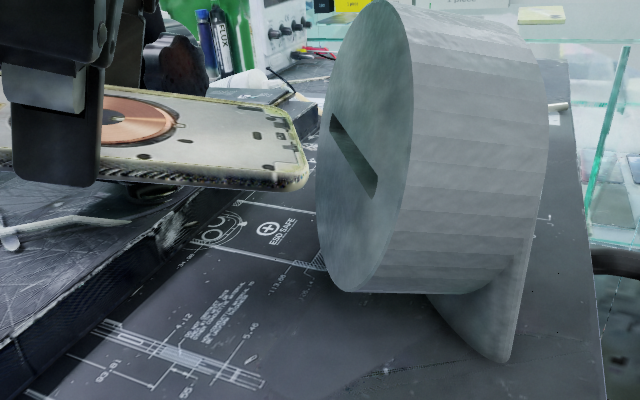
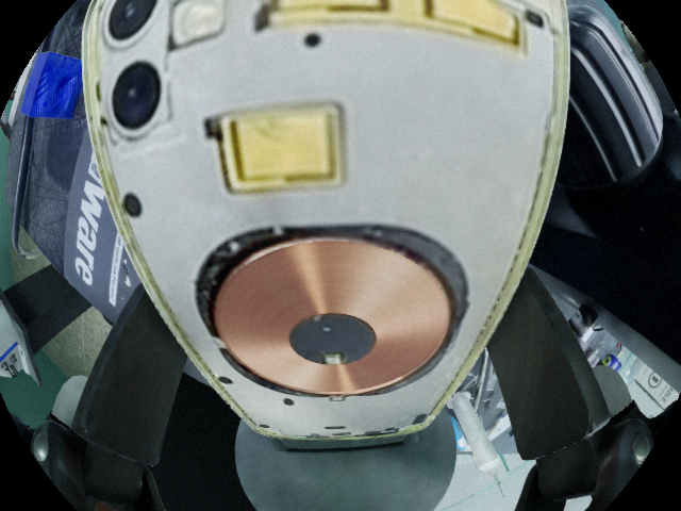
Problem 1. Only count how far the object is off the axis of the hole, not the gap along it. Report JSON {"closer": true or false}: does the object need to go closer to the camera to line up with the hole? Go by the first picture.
{"closer": false}
